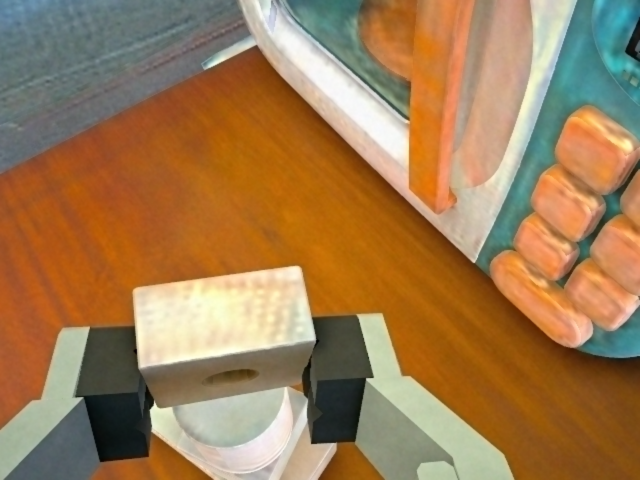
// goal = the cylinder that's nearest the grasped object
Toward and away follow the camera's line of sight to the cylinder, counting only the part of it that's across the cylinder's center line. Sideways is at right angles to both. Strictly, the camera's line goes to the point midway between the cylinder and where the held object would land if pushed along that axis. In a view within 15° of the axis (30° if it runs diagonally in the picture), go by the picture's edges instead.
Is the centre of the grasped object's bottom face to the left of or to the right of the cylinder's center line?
Right

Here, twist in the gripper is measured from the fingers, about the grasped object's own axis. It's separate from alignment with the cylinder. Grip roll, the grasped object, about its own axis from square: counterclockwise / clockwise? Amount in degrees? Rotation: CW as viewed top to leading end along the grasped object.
6° counterclockwise

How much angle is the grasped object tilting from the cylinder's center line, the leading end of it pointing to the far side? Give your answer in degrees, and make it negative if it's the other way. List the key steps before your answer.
Leading end at (226,363)
20 mm back along its center line: (225,331)
If it were straight, that would be at (209,323)
The difference has a component of 12.4 px to the near side
At about 4.96 px/mm, that's 12.4 / 4.96 = 2.5 mm
Its top leans asin(2.5 / 20) = 7° that way, so its leading end points to the far side
Final answer: 7

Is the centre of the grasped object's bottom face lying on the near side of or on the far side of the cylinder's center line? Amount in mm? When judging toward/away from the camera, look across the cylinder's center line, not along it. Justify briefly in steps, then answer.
Leading end at (226,363), cylinder at (228,389)
Gap along the axis ≈ 28.2 mm
Pushed straight on, it lands at (243,403)
Its miss has a component of 19.5 px to the near side
Scale that way ≈ 3.82 px/mm
Offset = 19.5 / 3.82 = 5.1 mm
Final answer: 5.1 mm to the near side

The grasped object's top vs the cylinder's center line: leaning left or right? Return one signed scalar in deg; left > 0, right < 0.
-6
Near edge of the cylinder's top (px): (251,442)
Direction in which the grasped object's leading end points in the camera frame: [-0.12, 0.46, 0.88]
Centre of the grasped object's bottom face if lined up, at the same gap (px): (208,347)
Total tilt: 9°
